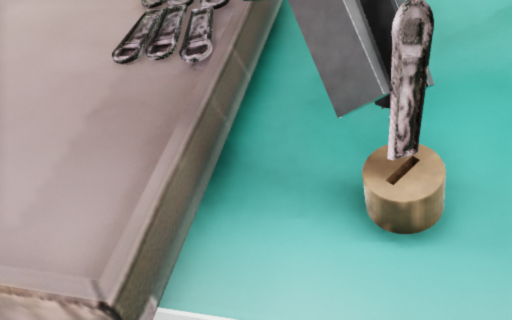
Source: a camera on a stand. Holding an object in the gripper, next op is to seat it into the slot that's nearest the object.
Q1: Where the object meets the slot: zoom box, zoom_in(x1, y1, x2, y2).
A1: zoom_in(260, 0, 500, 240)
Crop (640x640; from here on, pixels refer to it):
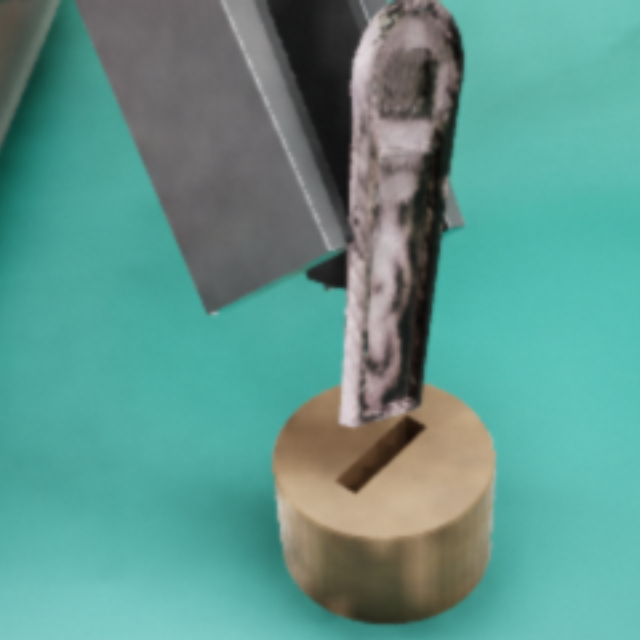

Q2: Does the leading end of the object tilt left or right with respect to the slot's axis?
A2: left
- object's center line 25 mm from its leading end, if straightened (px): (376, 283)
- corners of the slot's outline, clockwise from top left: (334, 481), (405, 415), (427, 426), (355, 494)
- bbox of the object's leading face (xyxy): [338, 403, 422, 428]

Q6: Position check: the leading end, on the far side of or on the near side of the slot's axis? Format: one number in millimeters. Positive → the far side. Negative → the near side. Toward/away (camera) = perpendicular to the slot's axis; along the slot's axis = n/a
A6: 0.5
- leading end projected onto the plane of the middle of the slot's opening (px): (382, 451)
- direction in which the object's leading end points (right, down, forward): [0.01, 0.95, 0.31]
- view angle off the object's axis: 73 degrees

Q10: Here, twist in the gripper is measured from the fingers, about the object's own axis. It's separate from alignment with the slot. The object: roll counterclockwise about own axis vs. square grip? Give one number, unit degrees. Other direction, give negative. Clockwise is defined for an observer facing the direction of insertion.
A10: -1
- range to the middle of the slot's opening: 20.6 cm

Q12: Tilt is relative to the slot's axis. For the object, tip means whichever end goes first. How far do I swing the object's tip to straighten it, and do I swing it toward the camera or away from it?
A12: 31°, away from the camera

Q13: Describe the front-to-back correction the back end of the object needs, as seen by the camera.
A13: Leaning toward the camera
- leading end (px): (381, 415)
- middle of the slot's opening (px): (381, 453)
